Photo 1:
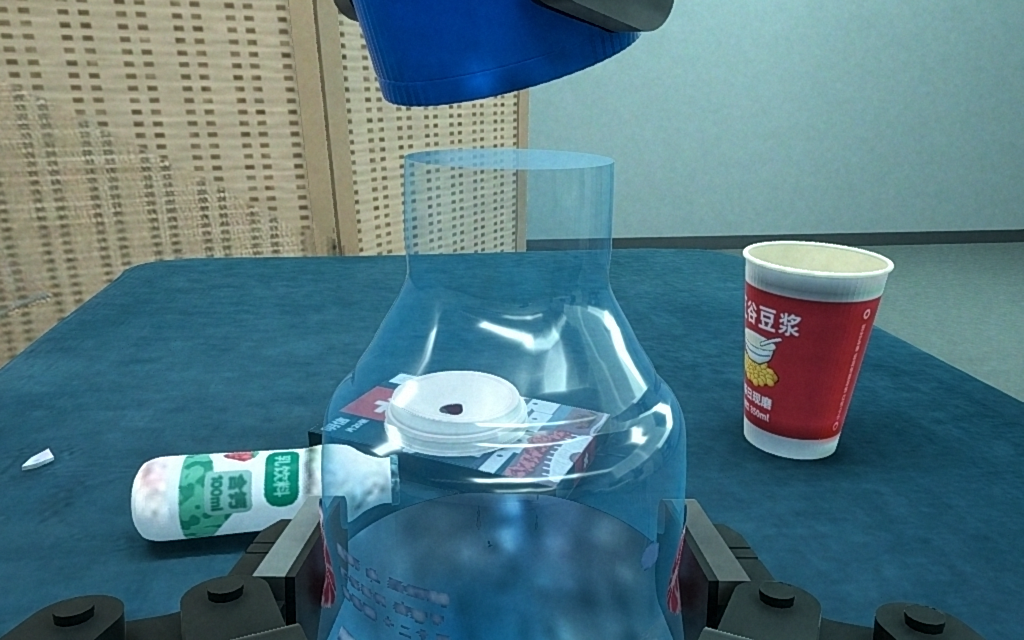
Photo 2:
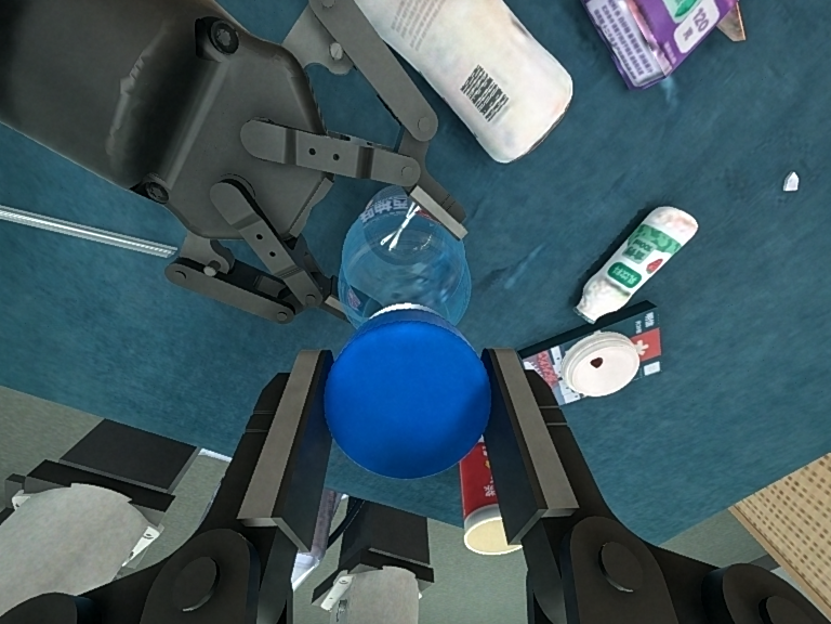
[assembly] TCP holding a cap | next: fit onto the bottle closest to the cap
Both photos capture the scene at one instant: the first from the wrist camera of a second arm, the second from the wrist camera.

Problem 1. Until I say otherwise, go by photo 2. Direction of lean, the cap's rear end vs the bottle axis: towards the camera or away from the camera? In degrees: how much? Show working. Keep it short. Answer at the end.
If it were straight, the cap would be seen about 40° from end-on
It's seen about 21° from end-on
Its rear end leans 40 - 21 = 19° towards the camera, so its leading end points away from the camera
So: Towards, 19 degrees
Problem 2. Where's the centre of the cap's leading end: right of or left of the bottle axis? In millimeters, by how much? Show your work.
Leading end at [407, 374], bottle at [407, 347]
Gap along the axis ≈ 14.5 mm
Pushed straight on, it lands at [406, 346]
Its miss has a component of 0.4 px left
Scale that way ≈ 2.9 px/mm
Offset = 0.4 / 2.9 = 0.1 mm
So: Left, 0.1 mm
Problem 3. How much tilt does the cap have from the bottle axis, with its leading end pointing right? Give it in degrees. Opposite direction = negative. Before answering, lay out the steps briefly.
Leading end at [407, 374]
20 mm back along its center line: [408, 405]
If it were straight, that would be at [408, 428]
The difference has a component of 0.8 px right
At about 4.2 px/mm, that's 0.8 / 4.2 = 0.2 mm
Its rear end leans asin(0.2 / 20) = 1° that way, so its leading end points left
So: -1
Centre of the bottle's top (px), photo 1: [509, 156]
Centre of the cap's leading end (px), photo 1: [510, 61]
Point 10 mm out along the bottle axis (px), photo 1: [510, 91]
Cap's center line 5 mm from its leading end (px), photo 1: [502, 27]
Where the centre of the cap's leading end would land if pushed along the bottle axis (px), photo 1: [509, 156]
